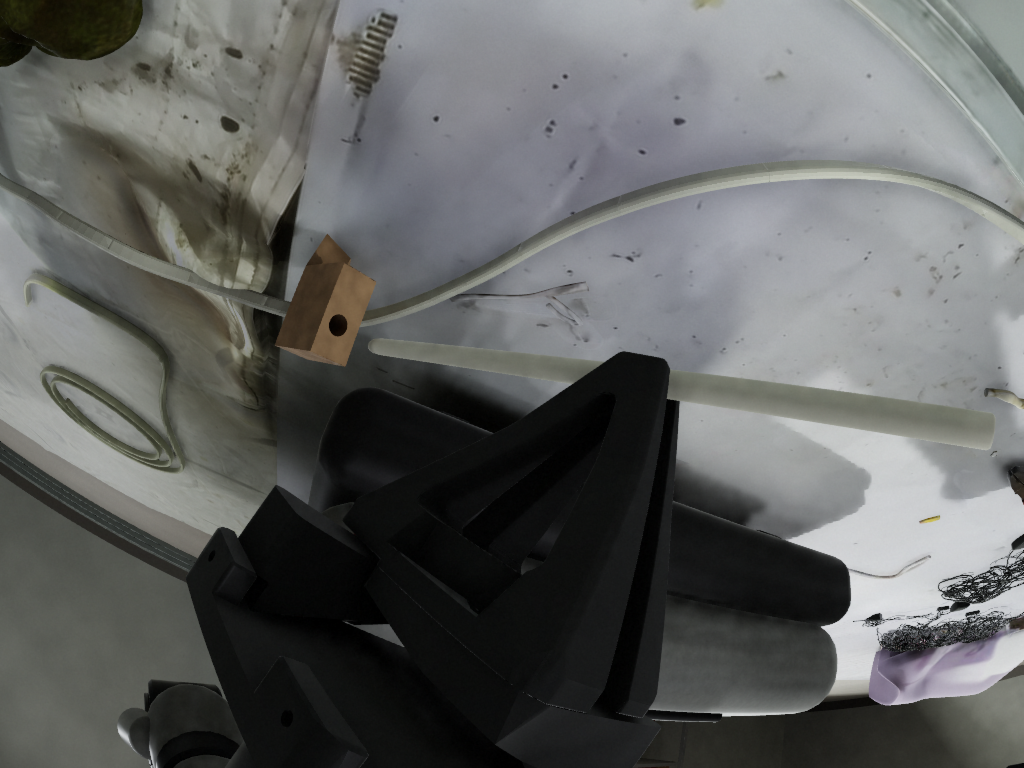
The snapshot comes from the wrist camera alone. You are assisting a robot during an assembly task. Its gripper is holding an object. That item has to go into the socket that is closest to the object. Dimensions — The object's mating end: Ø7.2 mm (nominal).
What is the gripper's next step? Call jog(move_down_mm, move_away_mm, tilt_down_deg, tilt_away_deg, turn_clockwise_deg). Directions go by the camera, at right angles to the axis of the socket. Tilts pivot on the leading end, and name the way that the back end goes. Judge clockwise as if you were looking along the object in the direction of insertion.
jog(-7.6, -5.2, 0, 8, 0)
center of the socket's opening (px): (338, 325)
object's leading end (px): (371, 345)
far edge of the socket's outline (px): (347, 326)
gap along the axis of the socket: 21.2 mm
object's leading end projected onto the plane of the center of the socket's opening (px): (345, 342)
